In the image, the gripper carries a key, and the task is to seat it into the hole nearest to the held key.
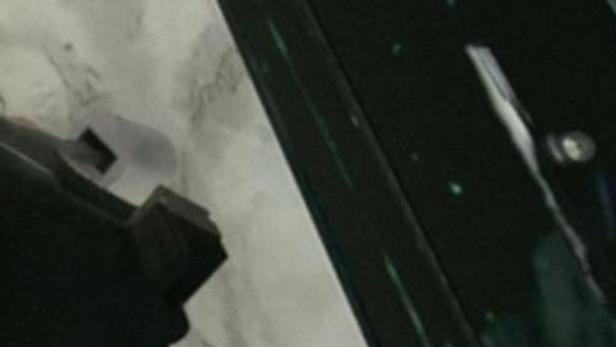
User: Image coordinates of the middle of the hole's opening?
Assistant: (95, 150)
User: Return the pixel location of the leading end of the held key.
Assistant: (92, 152)
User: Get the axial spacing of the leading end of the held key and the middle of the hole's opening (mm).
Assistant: 1.5 mm
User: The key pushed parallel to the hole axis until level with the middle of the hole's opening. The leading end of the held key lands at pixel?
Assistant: (94, 152)
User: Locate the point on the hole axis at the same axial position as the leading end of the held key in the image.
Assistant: (93, 149)
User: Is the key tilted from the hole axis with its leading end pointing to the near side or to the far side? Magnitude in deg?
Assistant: Far side, 2°
